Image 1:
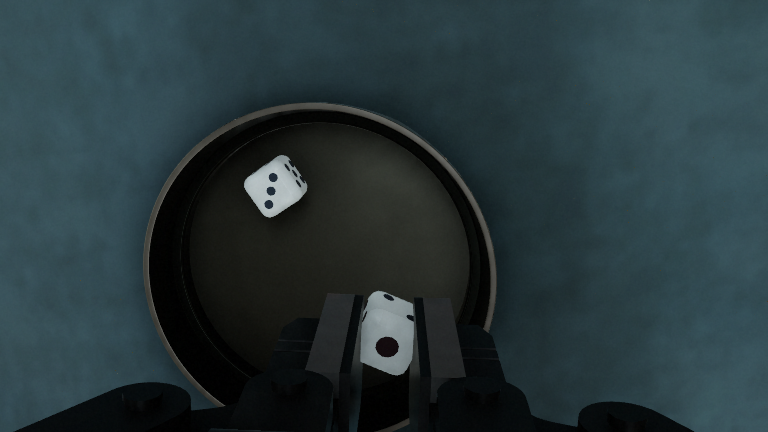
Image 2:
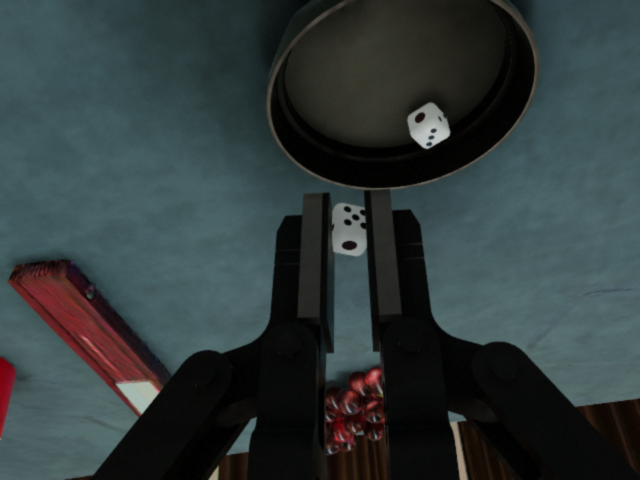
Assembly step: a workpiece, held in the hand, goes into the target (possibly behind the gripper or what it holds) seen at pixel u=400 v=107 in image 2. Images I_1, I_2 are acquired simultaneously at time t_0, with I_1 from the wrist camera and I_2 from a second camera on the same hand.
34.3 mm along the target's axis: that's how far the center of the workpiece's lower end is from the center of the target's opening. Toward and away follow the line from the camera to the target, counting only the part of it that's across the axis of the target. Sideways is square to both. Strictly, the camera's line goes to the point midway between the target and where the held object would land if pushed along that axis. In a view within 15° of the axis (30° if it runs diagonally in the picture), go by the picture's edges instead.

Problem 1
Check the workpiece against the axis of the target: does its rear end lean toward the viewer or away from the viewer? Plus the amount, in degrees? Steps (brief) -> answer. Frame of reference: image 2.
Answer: If it were straight, the workpiece would be seen about 55° from end-on
It's seen about 49° from end-on
Its rear end leans 55 - 49 = 6° toward the viewer, so its leading end points away from the viewer
So: Toward, 6°

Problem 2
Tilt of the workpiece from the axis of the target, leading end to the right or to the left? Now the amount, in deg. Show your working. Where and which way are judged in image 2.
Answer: Leading end at (348, 214)
10 mm back along its center line: (349, 242)
If it were straight, that would be at (352, 244)
The difference has a component of 2.3 px to the left
At about 3.66 px/mm, that's 2.3 / 3.66 = 0.6 mm
Its rear end leans asin(0.6 / 10) = 3° that way, so its leading end points to the right
So: Right, 3°

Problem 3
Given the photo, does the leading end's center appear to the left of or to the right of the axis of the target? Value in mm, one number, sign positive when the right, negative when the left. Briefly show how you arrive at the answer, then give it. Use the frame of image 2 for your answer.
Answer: Leading end at (348, 214), target at (400, 107)
Gap along the axis ≈ 34.3 mm
Pushed straight in, it lands at (338, 126)
Its miss has a component of 64.4 px to the left
Scale that way ≈ 3.22 px/mm
Offset = 64.4 / 3.22 = 20.0 mm
So: -20.0

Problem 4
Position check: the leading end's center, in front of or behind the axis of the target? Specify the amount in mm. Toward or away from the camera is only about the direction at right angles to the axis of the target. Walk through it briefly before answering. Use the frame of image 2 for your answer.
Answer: Image 2: leading end at (348, 214), target at (400, 107)
Image 1: leading end at (388, 318), target at (316, 281)
Let g be the gap along the axis, d the offset away from image 2's camera, and s the offset to the right in image 2
s ≈ -20.0 mm
In image 2 it looks 25.6 mm out along the axis: 0.71 g + 0.71 d + 0.06 s = 25.6
In image 1 it looks -0.1 mm out along the axis: 0.36 g - 0.8 d + 0.48 s = -0.1
Solving: g = 34.2 mm, d = 3.5 mm
So: Behind, 3.5 mm
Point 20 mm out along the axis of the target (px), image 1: (300, 312)
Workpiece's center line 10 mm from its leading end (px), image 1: (387, 344)
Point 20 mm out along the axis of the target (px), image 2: (410, 155)
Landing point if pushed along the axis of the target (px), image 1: (401, 264)
